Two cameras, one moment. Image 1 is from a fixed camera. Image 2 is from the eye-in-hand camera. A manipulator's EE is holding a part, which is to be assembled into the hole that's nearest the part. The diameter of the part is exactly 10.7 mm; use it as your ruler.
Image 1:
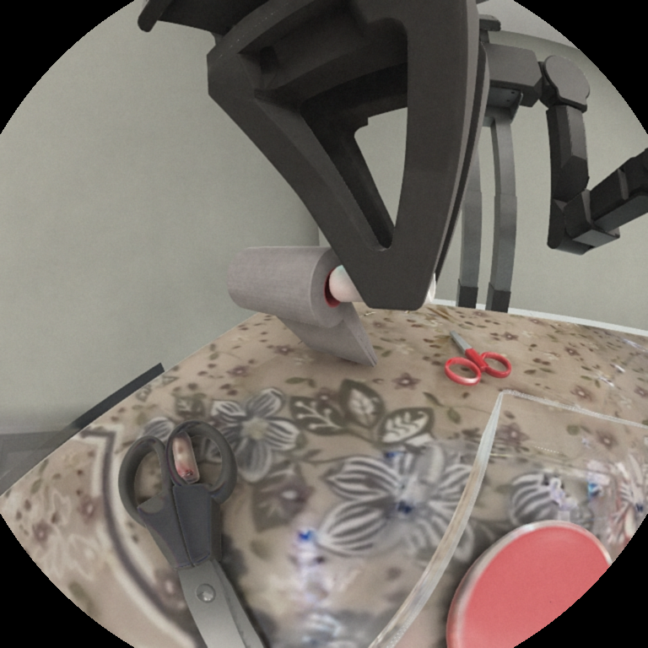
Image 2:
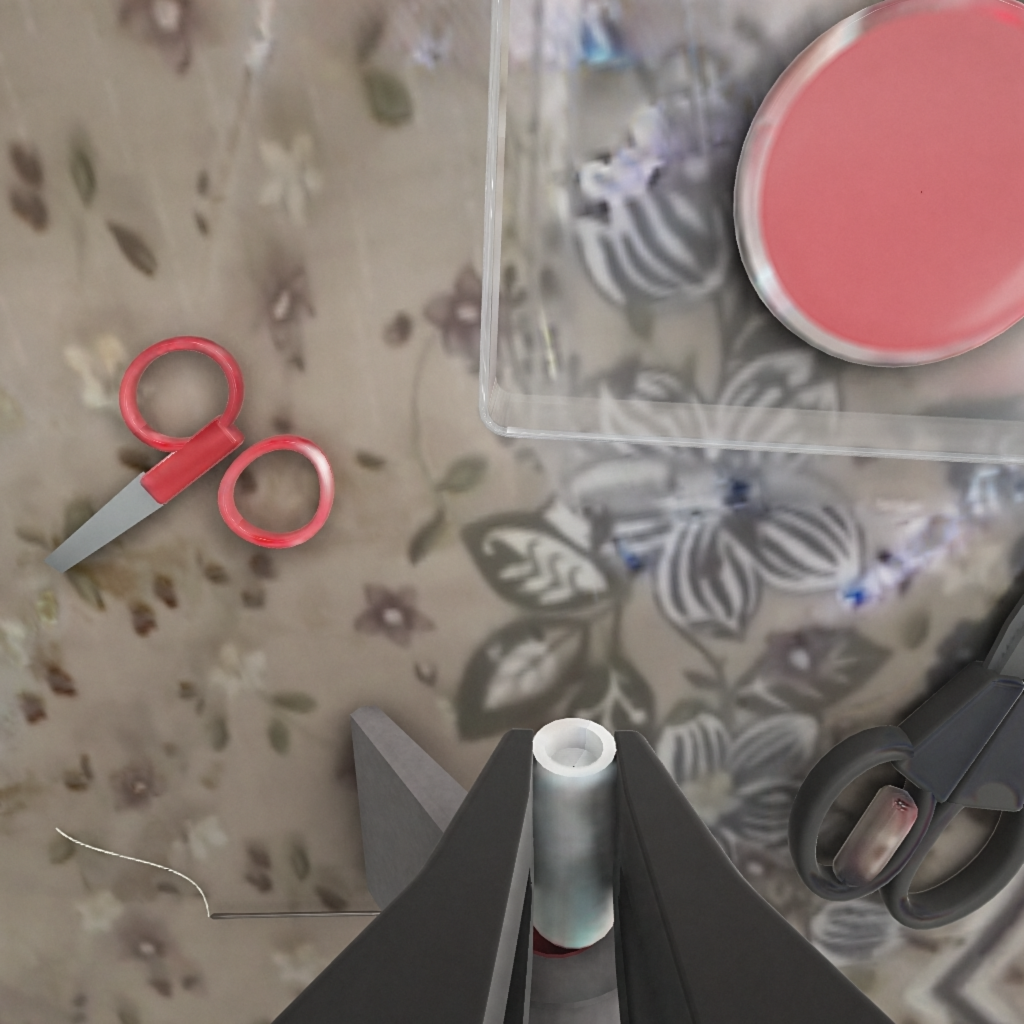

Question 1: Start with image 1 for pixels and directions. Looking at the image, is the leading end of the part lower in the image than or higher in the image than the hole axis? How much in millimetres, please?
1.3 mm higher

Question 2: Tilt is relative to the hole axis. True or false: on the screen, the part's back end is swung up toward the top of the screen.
True

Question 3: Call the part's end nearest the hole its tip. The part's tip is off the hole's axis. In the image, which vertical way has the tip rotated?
Down

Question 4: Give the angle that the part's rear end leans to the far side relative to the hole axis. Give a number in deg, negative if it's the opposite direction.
-2

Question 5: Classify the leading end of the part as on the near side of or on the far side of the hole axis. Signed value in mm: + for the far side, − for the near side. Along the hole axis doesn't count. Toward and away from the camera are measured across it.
-2.7

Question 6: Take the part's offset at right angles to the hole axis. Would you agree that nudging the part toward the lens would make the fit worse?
Yes

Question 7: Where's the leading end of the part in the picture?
(338, 283)

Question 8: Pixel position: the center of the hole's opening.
(335, 287)

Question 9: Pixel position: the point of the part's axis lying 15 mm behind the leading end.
(384, 283)

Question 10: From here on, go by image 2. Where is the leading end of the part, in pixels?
(572, 916)

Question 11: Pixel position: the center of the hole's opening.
(555, 917)

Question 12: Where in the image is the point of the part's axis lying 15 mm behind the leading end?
(573, 831)

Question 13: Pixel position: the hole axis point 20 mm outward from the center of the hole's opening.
(554, 790)

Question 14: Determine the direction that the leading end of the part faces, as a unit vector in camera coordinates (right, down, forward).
[0.02, 0.88, 0.48]

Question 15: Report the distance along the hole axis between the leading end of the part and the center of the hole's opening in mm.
2.4 mm

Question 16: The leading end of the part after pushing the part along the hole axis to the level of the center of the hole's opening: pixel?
(571, 930)

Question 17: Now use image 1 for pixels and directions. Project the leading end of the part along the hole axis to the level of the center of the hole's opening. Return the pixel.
(331, 282)

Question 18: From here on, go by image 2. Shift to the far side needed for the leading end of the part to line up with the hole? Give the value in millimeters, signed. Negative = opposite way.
+2.0

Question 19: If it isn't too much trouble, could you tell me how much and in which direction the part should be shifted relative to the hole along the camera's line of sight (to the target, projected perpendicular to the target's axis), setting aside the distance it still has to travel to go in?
2.0 mm away from the camera

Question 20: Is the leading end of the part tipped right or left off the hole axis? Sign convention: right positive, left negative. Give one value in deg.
0
